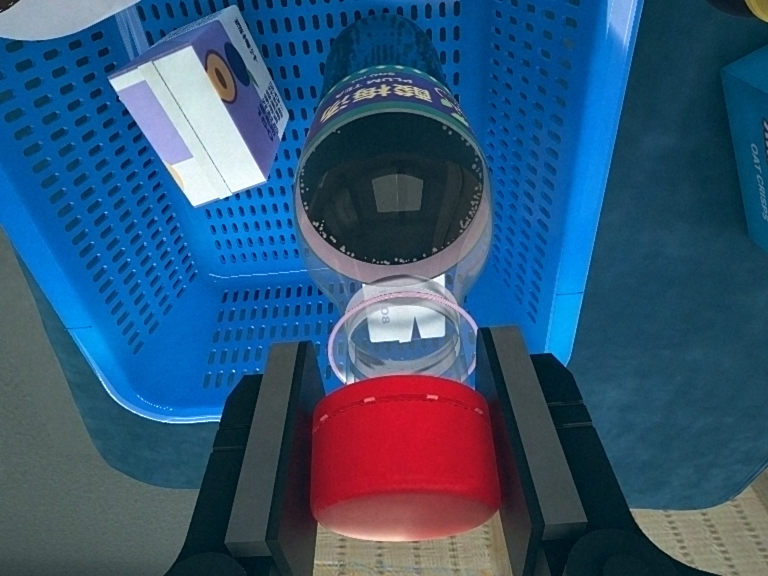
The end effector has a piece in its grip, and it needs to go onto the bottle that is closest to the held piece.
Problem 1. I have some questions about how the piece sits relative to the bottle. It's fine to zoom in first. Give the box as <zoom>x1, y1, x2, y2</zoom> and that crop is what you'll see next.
<zoom>250, 230, 590, 570</zoom>
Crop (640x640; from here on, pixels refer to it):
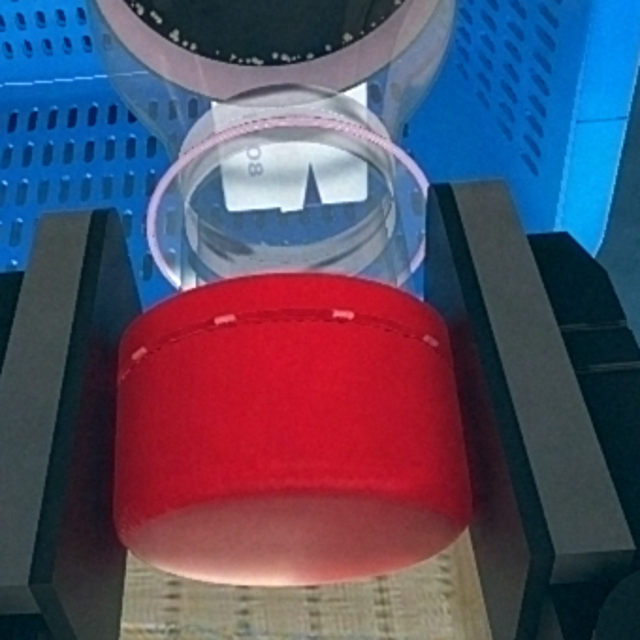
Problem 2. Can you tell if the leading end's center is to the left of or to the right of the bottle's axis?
Left
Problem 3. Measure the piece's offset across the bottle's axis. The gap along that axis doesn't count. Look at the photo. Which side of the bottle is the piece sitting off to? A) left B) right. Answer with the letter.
A
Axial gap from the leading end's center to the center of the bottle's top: 4.8 mm
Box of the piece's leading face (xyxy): [120, 271, 447, 415]
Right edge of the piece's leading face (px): (447, 343)
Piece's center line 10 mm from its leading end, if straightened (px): (290, 448)
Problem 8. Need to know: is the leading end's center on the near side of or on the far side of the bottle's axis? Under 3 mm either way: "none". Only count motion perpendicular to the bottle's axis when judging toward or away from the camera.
Near side
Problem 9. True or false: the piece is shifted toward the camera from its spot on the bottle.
True
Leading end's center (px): (283, 352)
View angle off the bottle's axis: 52 degrees
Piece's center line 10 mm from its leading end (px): (289, 460)
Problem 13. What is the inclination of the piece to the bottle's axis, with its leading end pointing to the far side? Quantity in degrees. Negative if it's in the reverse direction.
-13
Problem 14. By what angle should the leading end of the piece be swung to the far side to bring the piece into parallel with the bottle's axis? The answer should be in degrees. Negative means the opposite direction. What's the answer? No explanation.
13
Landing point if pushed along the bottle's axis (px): (281, 312)
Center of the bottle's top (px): (300, 348)
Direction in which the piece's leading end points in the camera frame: [-0.03, -0.78, 0.63]
